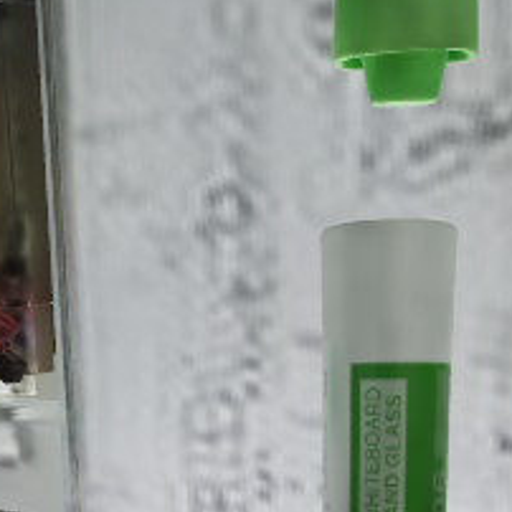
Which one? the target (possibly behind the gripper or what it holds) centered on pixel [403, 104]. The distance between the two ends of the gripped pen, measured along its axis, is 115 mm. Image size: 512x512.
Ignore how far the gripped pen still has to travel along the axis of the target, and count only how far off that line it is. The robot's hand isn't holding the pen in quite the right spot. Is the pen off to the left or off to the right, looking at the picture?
It's off to the left.

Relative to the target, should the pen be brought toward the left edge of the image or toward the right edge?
It should be brought toward the right edge.

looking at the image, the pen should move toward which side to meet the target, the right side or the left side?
the right side

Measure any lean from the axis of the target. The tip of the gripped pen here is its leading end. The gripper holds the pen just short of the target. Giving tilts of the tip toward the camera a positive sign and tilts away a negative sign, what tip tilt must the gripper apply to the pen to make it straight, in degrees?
+9°
